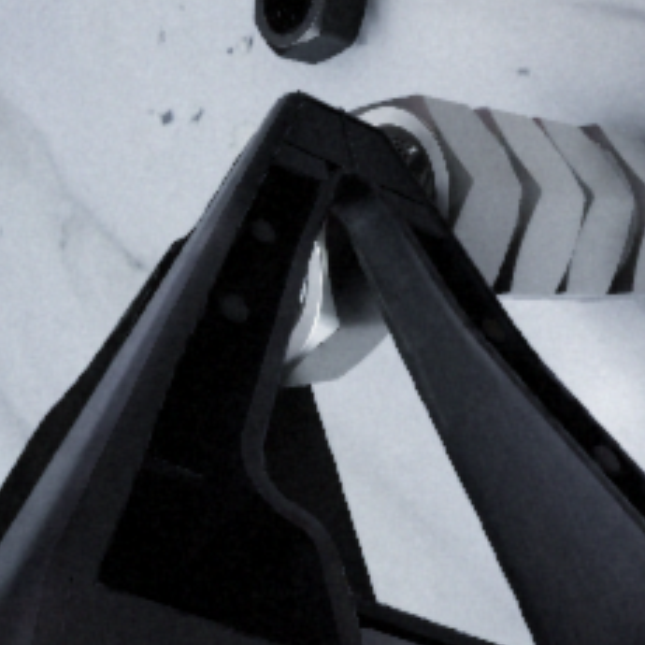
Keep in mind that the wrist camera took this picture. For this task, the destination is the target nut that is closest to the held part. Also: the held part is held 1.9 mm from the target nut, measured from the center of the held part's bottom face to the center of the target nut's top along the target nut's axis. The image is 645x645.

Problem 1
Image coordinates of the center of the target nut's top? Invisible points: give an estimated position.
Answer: (379, 192)
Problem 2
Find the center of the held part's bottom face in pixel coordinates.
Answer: (333, 262)
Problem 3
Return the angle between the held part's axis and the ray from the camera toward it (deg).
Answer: 47.2 deg
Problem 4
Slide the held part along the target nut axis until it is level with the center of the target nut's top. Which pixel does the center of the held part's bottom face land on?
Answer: (343, 263)
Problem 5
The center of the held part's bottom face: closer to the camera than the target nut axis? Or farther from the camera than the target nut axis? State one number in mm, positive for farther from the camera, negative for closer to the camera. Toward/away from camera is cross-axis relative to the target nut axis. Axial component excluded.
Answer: +5.8
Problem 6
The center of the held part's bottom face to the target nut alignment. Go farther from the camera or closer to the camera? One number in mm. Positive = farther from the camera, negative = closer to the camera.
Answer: -5.8
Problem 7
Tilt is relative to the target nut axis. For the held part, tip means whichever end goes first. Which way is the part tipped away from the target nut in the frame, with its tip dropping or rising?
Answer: rising
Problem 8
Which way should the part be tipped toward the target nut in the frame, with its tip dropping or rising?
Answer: dropping
